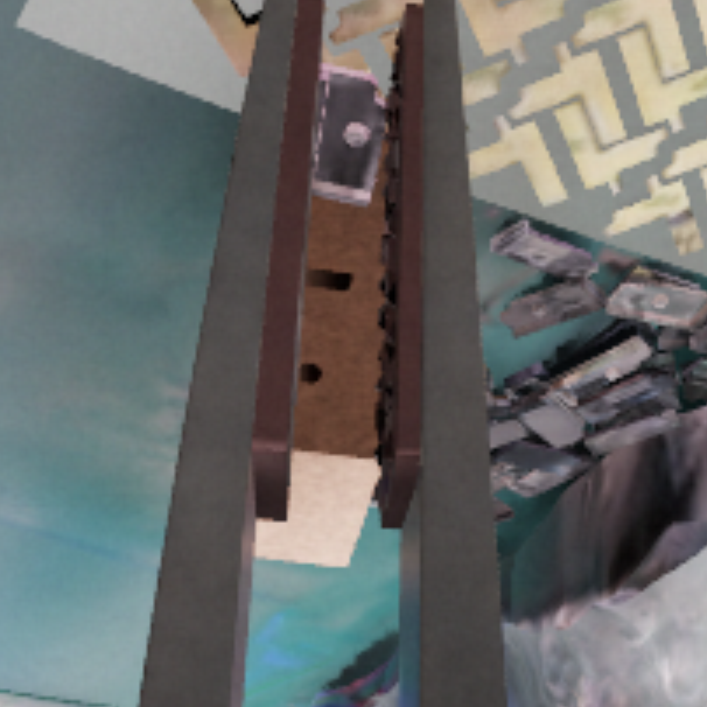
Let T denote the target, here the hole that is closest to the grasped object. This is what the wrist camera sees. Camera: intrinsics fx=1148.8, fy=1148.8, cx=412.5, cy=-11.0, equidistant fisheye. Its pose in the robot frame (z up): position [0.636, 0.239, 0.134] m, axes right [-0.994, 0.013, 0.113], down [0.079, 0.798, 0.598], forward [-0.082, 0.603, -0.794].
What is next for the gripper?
Swing the grasped object's rear end 4 degrees away from the camera, pivoting on its leading end. Twist it 7 degrees counterclockwise, as seen from its rear end. Move the grasped object 2 mm toward the camera. Then guide it straight in.
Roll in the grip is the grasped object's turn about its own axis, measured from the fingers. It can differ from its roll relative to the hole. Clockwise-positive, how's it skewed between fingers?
+8°
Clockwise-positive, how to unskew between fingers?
-8°
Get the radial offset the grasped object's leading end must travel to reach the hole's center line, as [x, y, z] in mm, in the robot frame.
[0.6, -0.1, 2.0]
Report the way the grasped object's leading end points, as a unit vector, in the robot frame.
[0.17, 0.98, -0.06]
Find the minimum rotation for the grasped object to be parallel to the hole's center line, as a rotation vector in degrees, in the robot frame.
[4, -1, -2]
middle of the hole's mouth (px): (317, 278)
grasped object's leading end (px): (336, 192)
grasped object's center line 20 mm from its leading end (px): (355, 84)
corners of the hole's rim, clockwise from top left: (283, 263), (352, 273), (351, 292), (281, 282)
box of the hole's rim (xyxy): [281, 263, 352, 292]
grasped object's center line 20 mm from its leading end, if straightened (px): (361, 77)
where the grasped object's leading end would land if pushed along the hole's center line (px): (320, 267)
